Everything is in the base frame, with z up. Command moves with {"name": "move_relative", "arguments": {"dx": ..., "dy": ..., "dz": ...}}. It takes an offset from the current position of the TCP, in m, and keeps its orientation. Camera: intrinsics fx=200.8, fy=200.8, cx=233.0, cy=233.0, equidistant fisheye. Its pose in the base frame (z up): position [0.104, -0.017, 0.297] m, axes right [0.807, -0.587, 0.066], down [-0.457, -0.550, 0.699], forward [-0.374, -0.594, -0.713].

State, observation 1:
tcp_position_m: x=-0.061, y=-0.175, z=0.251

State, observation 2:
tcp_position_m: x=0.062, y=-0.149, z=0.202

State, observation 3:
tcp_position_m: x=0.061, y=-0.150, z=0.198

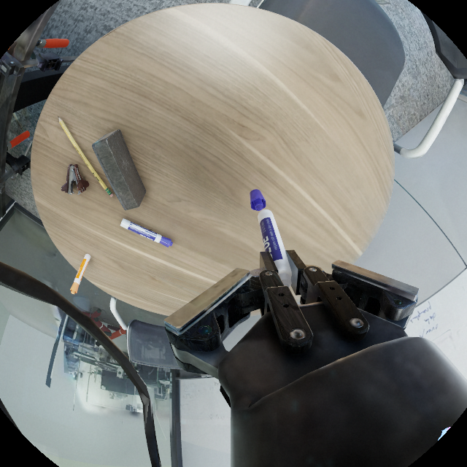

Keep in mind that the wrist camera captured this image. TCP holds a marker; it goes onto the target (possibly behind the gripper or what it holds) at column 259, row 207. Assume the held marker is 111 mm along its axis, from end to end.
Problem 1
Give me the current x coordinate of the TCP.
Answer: 0.061 m
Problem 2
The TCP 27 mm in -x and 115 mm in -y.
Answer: {"name": "move_relative", "arguments": {"dx": -0.027, "dy": -0.115, "dz": 0.000}}
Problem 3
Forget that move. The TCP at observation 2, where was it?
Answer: x=0.062, y=-0.149, z=0.202
